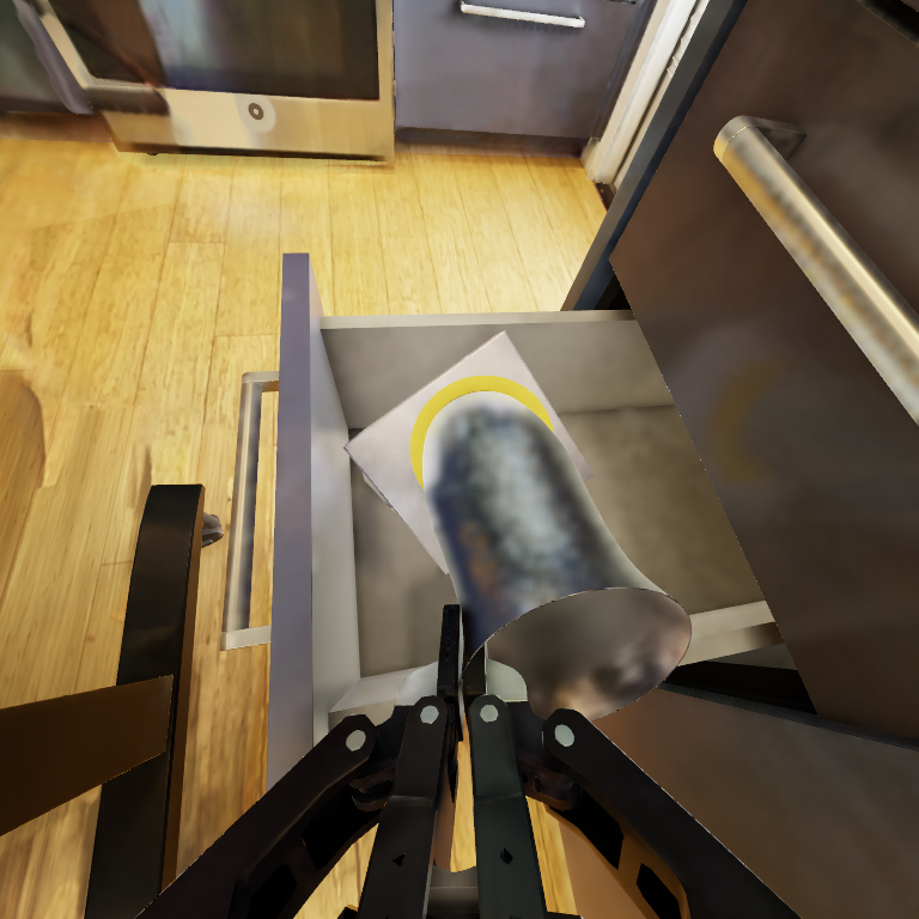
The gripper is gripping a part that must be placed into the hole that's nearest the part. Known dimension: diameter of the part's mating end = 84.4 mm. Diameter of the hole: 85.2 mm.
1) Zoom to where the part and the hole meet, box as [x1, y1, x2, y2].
[280, 280, 720, 720]
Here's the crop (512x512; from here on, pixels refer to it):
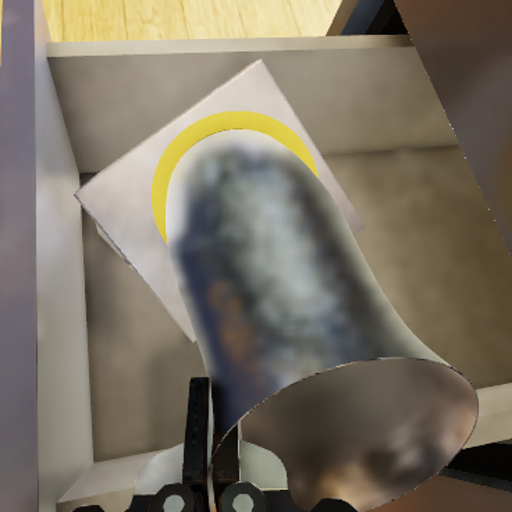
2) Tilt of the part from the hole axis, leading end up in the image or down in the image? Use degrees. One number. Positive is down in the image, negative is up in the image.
-17
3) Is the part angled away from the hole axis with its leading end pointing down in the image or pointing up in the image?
up
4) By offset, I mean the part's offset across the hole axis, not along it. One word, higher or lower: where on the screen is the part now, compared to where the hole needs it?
higher
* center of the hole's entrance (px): (236, 197)
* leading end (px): (233, 191)
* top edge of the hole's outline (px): (237, 128)
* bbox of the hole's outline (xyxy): [168, 128, 303, 260]
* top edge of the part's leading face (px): (239, 128)
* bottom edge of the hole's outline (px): (235, 261)
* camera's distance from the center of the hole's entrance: 27.6 cm
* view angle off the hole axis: 15°
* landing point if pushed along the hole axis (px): (230, 187)
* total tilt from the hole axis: 18°
